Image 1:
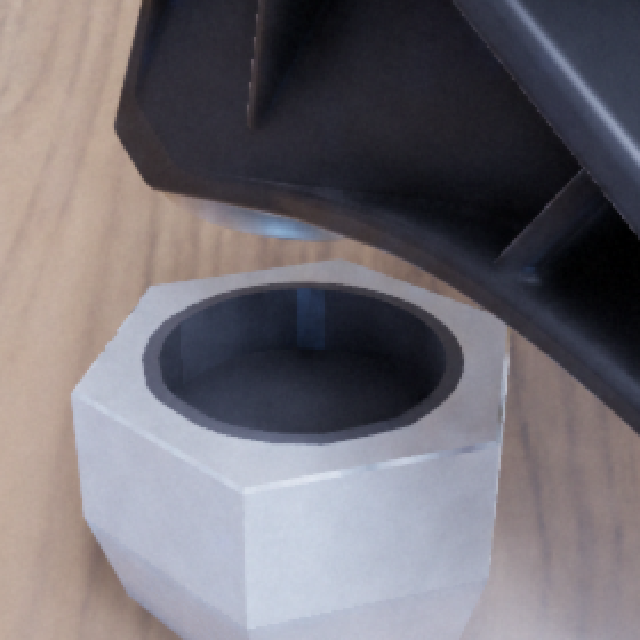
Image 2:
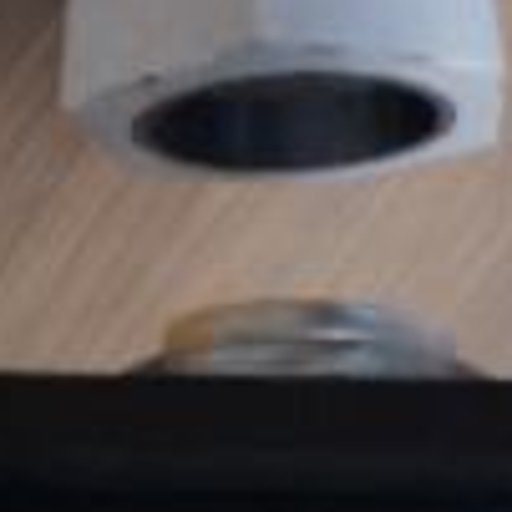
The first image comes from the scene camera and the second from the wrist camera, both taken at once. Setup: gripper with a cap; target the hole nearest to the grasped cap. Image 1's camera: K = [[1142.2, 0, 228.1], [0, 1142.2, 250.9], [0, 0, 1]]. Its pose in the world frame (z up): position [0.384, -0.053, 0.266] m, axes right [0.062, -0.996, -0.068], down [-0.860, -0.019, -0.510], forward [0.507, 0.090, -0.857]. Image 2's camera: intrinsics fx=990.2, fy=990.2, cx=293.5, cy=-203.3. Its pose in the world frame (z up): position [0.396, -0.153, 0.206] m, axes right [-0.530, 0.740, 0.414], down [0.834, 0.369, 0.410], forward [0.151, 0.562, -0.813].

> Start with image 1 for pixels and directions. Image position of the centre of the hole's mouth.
(301,353)
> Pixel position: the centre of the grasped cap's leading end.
(287,185)
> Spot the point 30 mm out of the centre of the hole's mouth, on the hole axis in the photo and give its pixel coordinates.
(300,175)
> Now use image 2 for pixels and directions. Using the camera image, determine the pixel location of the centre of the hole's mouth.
(295,129)
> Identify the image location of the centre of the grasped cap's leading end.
(310,335)
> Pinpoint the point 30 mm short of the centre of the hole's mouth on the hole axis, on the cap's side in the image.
(306,350)
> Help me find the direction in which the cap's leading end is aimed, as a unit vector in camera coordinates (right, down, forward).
[0.03, -0.76, 0.65]
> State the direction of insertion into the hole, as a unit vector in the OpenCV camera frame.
[-0.05, -0.81, 0.58]
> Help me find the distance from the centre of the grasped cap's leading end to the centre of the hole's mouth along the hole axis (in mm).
28.0 mm
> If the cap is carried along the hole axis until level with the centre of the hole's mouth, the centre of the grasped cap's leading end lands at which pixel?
(299,132)
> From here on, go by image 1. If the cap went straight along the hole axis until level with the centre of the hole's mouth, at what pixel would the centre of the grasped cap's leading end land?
(289,350)
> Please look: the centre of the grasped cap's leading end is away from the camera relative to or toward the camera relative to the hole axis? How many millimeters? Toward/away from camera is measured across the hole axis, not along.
Away, 1.0 mm
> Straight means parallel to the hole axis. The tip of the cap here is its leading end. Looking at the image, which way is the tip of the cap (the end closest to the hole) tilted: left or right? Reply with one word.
left
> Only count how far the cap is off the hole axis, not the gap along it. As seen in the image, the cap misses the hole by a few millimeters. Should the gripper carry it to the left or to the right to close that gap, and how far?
To the right, 1.8 mm
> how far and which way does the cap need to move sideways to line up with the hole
1.8 mm right
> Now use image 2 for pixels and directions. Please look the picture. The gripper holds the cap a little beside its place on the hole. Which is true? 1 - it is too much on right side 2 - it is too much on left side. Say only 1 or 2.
1
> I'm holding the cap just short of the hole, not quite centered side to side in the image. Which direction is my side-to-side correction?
Leftward.
